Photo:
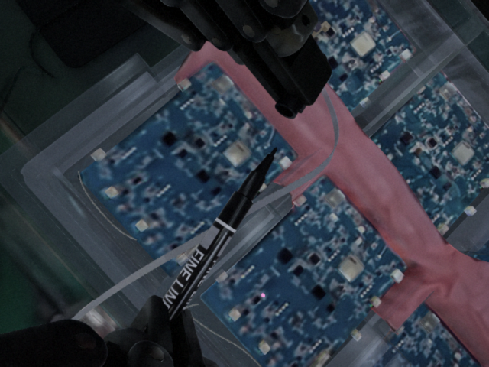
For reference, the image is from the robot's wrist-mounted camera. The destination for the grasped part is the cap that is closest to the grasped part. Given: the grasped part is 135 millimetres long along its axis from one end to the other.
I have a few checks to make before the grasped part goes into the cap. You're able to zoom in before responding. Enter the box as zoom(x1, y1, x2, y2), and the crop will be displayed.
zoom(220, 90, 340, 210)
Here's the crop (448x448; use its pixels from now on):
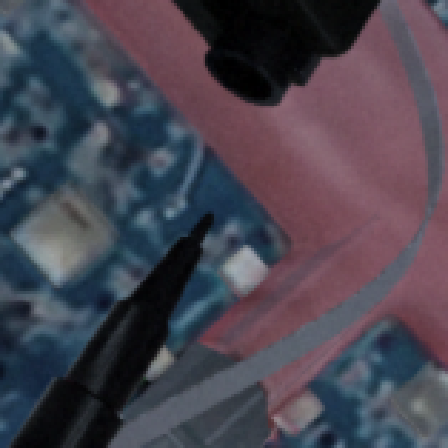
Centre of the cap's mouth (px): [243, 77]
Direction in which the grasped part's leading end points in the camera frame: [0.55, -0.82, 0.14]
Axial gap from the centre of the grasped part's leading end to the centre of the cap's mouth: 17.5 mm
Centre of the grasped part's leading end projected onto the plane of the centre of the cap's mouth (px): [287, 96]
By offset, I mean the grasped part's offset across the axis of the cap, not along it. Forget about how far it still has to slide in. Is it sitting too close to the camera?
Yes
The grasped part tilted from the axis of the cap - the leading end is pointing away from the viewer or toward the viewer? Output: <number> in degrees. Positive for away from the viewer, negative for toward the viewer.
-1
